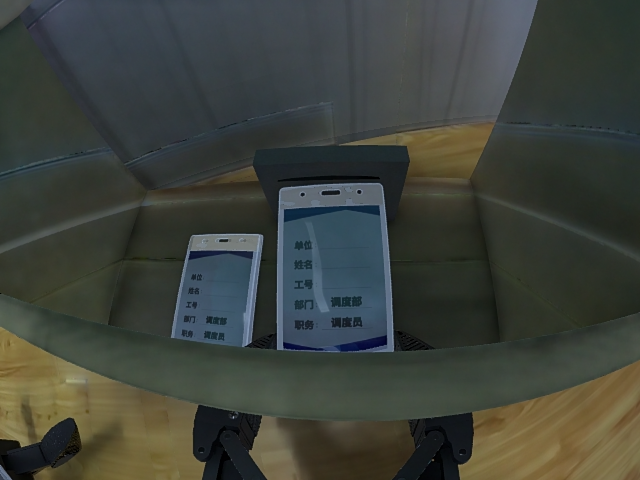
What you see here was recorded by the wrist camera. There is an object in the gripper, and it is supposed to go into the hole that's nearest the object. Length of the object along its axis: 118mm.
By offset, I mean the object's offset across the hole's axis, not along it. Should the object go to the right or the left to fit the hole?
It should go to the left.
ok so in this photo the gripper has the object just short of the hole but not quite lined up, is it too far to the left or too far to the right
too far to the right
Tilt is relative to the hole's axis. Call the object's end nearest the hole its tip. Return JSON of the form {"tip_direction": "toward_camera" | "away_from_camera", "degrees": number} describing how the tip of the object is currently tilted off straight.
{"tip_direction": "toward_camera", "degrees": 11}
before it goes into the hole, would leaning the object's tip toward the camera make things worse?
yes
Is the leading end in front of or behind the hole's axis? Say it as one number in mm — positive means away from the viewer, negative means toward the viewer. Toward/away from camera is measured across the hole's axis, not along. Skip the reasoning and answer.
-0.3
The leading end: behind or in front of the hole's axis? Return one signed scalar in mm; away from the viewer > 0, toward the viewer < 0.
-0.3
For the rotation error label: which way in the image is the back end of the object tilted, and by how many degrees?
Right, 3°
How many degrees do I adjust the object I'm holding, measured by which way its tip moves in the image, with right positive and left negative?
3°
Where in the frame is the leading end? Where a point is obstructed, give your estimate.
(330, 184)
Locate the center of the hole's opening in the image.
(328, 177)
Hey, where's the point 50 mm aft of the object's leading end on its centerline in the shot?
(332, 253)
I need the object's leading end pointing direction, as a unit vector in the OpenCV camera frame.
[-0.02, -0.96, 0.27]
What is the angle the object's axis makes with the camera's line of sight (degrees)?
63°
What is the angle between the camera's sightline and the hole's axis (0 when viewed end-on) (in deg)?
51°
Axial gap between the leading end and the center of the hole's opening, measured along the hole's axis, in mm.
6.4 mm
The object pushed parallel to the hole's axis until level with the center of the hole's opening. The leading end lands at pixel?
(330, 177)
